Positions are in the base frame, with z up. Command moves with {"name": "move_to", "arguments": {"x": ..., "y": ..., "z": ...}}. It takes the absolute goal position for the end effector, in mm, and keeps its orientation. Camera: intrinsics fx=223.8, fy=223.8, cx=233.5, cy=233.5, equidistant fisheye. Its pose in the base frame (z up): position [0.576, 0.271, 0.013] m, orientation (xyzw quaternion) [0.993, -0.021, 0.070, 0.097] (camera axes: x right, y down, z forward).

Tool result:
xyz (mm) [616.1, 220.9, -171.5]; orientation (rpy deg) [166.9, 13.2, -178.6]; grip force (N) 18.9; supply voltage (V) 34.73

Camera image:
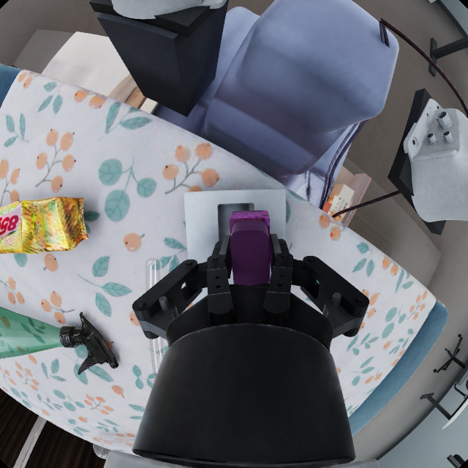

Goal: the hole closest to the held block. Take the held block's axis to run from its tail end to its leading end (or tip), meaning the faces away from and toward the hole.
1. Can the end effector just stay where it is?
{"name": "move_to", "arguments": {"x": 616.1, "y": 220.9, "z": -171.5}}
